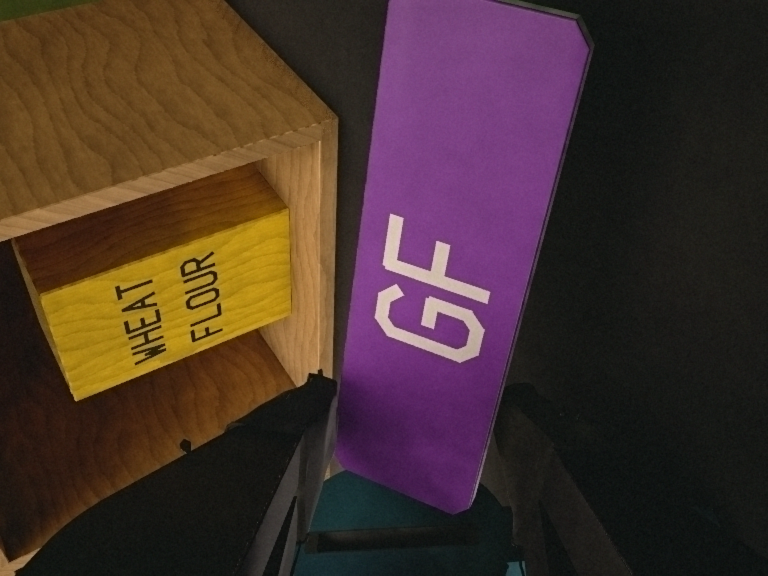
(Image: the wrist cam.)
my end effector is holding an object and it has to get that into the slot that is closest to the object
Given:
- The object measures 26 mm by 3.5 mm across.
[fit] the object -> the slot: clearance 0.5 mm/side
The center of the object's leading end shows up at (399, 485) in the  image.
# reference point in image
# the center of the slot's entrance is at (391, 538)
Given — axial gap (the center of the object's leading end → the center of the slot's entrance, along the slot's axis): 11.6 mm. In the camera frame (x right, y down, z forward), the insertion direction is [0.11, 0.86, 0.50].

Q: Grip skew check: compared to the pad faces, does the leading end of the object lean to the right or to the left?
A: left
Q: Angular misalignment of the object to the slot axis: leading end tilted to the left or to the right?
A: left
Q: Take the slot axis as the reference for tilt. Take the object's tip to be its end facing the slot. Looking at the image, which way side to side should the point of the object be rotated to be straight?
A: Right
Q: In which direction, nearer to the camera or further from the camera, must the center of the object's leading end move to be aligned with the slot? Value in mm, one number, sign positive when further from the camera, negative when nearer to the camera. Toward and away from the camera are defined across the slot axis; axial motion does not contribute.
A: -0.8
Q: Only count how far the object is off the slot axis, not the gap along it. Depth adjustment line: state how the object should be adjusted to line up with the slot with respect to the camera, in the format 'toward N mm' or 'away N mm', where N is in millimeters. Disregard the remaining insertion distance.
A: toward 0.8 mm
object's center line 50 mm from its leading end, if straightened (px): (364, 231)
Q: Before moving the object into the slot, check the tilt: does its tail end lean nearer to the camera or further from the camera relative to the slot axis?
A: nearer
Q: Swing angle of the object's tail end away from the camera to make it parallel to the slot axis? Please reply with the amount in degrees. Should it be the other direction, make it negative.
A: 4.2
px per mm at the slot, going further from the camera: 4.2
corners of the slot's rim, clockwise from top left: (319, 532), (465, 525), (466, 544), (316, 551)
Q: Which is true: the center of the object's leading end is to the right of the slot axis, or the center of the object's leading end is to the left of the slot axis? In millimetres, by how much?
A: right, 2.9 mm
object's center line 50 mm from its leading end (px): (447, 239)
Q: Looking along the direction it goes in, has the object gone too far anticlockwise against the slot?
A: No
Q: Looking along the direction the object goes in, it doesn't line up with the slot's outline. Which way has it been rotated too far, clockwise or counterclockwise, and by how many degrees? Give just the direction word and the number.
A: clockwise 21.9
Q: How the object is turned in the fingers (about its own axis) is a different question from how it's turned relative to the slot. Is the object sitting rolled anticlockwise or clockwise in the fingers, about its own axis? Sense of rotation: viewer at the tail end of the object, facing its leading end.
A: clockwise
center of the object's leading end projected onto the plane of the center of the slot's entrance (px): (406, 532)
